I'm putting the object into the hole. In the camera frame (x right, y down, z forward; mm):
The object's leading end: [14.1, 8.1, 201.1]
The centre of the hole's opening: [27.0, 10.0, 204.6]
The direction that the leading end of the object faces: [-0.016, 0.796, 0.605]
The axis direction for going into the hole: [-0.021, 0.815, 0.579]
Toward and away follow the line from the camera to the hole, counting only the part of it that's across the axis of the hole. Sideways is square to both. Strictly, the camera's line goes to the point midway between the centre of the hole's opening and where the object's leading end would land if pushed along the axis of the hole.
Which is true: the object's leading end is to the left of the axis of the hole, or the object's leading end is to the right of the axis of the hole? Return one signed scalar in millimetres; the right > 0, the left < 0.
-13
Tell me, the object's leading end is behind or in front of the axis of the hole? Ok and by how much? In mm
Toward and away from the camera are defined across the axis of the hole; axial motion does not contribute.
In front, 4 mm
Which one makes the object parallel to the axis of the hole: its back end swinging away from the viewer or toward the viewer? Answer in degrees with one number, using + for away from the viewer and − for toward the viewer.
2
